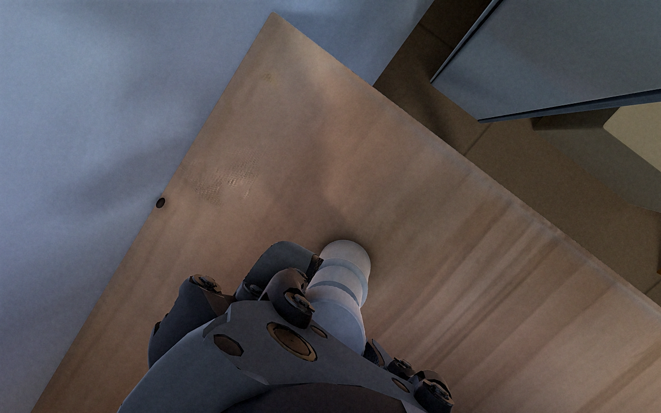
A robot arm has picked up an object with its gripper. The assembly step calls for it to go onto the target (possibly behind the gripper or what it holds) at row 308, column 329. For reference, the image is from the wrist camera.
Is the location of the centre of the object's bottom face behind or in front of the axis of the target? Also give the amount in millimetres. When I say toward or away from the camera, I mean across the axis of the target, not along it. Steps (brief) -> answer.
Leading end at (324,322), target at (329,308)
Gap along the axis ≈ 18.5 mm
Pushed straight on, it lands at (330,304)
Its miss has a component of 3.7 px toward the viewer
Scale that way ≈ 1.68 px/mm
Offset = 3.7 / 1.68 = 2.2 mm
Answer: 2.2 mm in front
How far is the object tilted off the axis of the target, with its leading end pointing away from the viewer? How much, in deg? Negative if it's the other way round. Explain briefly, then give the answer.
Leading end at (324,322)
10 mm back along its center line: (324,329)
If it were straight, that would be at (321,333)
The difference has a component of 4.2 px toward the viewer
At about 1.93 px/mm, that's 4.2 / 1.93 = 2.2 mm
Its back end leans asin(2.2 / 10) = 13° that way, so its leading end points away from the viewer
Answer: 13
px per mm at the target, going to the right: 1.9
